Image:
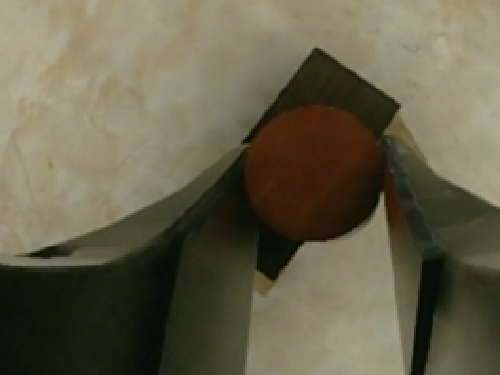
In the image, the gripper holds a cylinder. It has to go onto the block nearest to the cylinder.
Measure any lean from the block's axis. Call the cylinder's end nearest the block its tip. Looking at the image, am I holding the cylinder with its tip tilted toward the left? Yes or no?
No

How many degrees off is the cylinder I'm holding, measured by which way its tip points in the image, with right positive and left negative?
7°

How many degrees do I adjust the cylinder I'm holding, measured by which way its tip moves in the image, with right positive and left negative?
-7°

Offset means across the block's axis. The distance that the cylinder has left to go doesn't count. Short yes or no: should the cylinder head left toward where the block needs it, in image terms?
Yes

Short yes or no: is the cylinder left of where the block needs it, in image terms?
No

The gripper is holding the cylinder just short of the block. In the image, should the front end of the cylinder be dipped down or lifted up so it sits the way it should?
up

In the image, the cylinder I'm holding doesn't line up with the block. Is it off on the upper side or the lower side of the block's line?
lower

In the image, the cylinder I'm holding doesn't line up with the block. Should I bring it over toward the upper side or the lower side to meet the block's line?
upper

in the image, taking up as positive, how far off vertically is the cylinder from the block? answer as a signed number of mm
-7.1 mm
